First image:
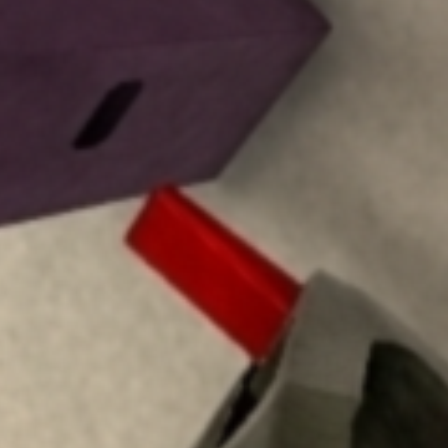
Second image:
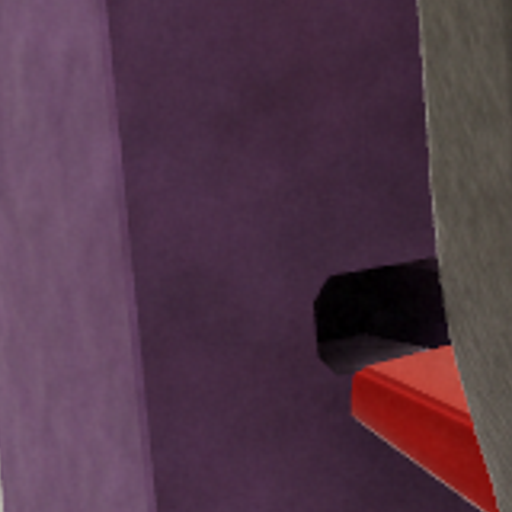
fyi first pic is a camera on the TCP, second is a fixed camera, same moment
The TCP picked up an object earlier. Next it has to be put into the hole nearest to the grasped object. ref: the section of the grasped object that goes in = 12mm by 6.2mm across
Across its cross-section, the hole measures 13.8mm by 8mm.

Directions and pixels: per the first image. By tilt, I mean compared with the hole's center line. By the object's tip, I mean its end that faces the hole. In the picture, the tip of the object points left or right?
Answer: left
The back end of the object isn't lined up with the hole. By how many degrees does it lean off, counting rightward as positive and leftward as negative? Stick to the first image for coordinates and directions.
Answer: +11°
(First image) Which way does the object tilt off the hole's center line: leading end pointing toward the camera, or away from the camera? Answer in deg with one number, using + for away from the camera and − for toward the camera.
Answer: -9
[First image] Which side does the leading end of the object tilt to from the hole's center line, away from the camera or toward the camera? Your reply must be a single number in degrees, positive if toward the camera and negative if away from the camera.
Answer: 9
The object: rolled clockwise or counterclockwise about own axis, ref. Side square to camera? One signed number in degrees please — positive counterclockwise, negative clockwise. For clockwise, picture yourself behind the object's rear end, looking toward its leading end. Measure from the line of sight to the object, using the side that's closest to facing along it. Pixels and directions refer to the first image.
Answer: 33
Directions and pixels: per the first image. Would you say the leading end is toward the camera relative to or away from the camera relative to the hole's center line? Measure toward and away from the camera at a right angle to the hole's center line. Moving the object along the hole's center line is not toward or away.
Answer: Away
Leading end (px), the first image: [142, 210]
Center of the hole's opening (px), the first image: [107, 115]
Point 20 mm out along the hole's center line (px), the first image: [193, 218]
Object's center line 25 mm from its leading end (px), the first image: [274, 319]
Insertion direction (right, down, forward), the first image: [-0.63, -0.75, 0.19]
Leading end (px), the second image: [406, 375]
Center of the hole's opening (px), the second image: [389, 315]
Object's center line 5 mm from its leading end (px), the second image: [451, 401]
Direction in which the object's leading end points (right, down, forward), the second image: [-0.47, -0.24, 0.85]
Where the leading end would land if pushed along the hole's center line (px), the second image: [314, 352]
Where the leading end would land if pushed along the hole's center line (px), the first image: [91, 149]
